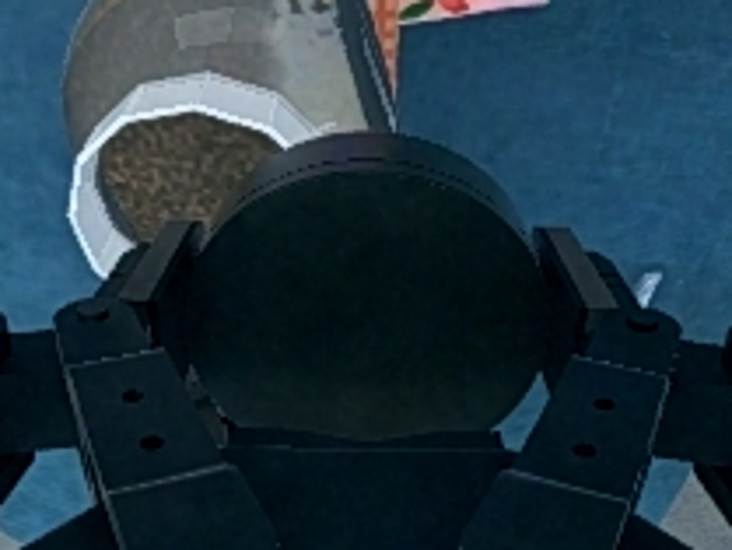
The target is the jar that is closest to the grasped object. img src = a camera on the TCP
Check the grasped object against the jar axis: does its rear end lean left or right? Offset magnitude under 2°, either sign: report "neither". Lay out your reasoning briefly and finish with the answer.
Leading end at (367, 288)
10 mm back along its center line: (366, 318)
If it were straight, that would be at (366, 324)
The difference has a component of 1.2 px left
At about 5.49 px/mm, that's 1.2 / 5.49 = 0.2 mm
Its rear end leans asin(0.2 / 10) = 1° that way, so its leading end points right
So: neither
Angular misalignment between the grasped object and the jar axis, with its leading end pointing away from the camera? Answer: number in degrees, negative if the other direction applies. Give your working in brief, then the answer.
If it were straight, the grasped object would be seen about 41° from end-on
It's seen about 33° from end-on
Its rear end leans 41 - 33 = 8° closer to the camera, so its leading end points farther from the camera
So: 8
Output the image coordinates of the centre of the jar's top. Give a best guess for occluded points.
(199, 228)
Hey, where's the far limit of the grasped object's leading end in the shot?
(337, 412)
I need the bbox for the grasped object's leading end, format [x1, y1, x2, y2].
[198, 131, 535, 413]
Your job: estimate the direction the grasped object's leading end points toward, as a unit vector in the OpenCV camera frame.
[0.03, -0.40, 0.92]
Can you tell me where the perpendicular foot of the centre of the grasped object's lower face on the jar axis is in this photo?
(186, 273)
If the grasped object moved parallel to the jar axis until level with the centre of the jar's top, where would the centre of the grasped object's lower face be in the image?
(368, 241)
